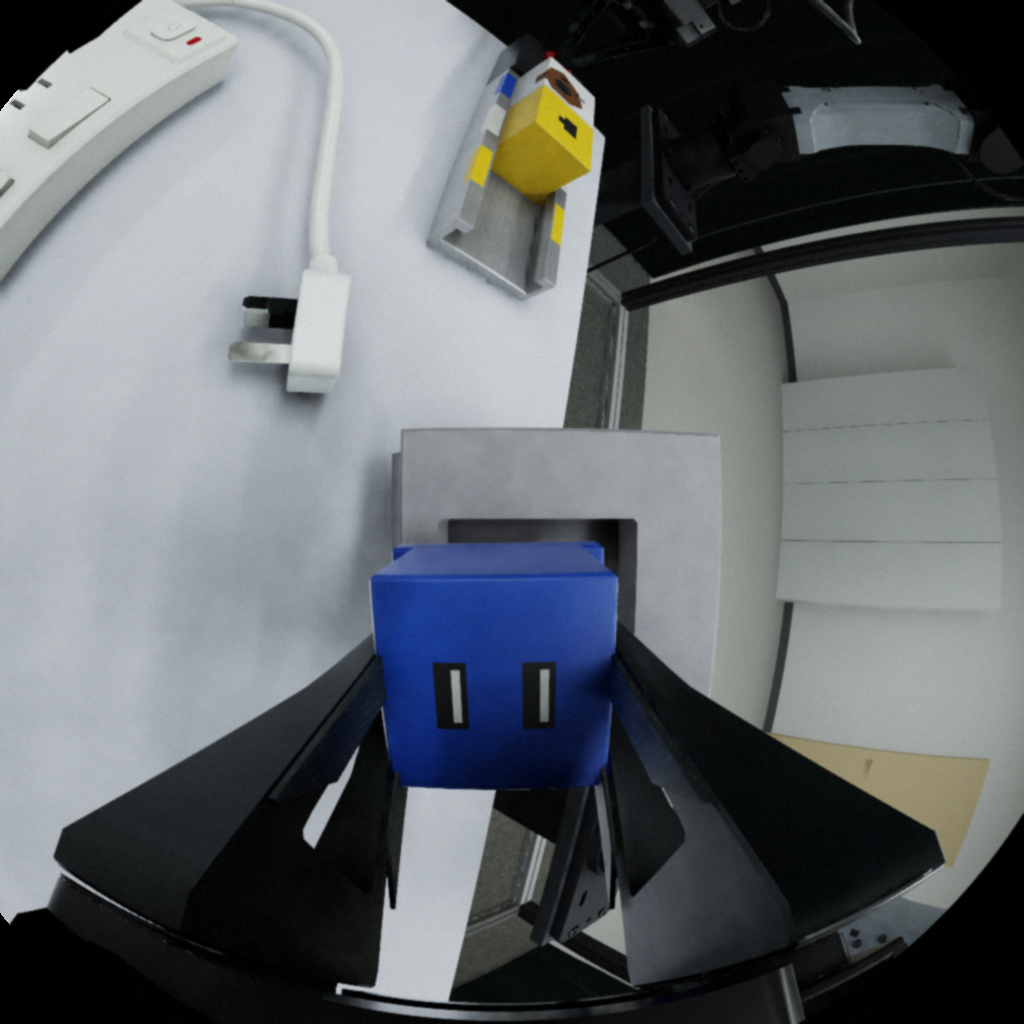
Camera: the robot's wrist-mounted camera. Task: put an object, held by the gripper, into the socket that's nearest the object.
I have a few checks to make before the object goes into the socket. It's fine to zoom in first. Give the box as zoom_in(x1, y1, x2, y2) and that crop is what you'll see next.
zoom_in(270, 340, 810, 880)
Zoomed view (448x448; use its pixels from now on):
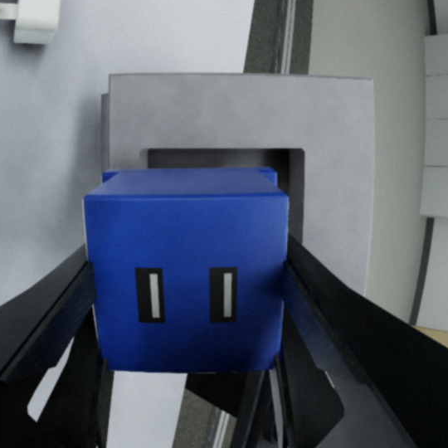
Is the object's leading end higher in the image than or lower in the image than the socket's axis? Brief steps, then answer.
Leading end at (190, 236), socket at (223, 219)
Gap along the axis ≈ 2.5 mm
Pushed straight in, it lands at (190, 234)
Its miss has a component of 15.0 px toward the bottom of the picture
Scale that way ≈ 2.87 px/mm
Offset = 15.0 / 2.87 = 5.2 mm
Answer: lower
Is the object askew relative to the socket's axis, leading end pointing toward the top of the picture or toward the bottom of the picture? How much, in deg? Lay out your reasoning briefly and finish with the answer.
Leading end at (190, 236)
30 mm back along its center line: (188, 271)
If it were straight, that would be at (188, 265)
The difference has a component of 6.6 px toward the bottom of the picture
At about 3.65 px/mm, that's 6.6 / 3.65 = 1.8 mm
Its tail end leans asin(1.8 / 30) = 3° that way, so its leading end points toward the top of the picture
Answer: up, 3°
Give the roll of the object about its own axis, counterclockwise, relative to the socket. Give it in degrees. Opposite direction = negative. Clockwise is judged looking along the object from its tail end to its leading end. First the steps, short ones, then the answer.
Across its leading end, its midline runs from (110, 235) to (271, 234)
Matched to the socket, that would run from (110, 234) to (270, 235)
So it's rolled about 1° counterclockwise
Answer: 1
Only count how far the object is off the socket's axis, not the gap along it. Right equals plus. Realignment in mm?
11.0 mm
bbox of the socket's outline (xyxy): [139, 148, 304, 284]
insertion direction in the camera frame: [-0.01, 0.00, 1.00]
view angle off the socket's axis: 12°
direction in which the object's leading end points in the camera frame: [-0.01, -0.06, 1.00]
